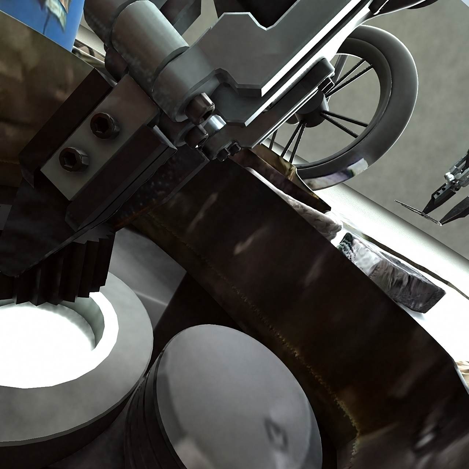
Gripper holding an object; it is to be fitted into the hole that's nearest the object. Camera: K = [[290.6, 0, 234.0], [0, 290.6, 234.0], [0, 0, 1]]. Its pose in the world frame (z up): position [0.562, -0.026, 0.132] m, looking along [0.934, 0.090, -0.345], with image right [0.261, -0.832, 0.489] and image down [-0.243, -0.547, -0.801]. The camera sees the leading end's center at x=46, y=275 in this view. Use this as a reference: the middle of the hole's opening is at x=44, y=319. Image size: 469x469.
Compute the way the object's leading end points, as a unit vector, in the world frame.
[-0.06, -0.25, -0.97]
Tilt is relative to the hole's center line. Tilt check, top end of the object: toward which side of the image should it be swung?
Right
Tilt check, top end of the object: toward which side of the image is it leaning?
Left
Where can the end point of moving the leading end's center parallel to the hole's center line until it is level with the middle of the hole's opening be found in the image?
x=34, y=310
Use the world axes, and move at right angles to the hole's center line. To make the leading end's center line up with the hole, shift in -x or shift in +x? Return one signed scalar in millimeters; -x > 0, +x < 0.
0.6
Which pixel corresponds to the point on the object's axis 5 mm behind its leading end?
x=48, y=262
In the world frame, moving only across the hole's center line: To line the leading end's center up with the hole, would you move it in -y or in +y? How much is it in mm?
-y, 5.4 mm
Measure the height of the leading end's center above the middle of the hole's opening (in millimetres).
17.5 mm
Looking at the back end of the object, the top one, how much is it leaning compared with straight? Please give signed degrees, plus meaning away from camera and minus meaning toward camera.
+11°
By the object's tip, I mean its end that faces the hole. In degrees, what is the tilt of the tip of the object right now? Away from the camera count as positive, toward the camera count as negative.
-11°
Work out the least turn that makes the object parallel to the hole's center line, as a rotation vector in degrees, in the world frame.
[14, -4, 0]
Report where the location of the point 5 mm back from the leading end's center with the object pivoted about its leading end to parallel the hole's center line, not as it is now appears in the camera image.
x=50, y=264
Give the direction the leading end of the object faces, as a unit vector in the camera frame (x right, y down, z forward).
[-0.28, 0.92, 0.25]
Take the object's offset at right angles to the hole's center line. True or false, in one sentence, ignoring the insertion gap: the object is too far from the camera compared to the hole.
True, it is too far from the camera.
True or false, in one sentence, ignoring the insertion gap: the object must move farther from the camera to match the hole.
False, it must not move farther from the camera.
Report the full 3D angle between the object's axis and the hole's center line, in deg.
15°
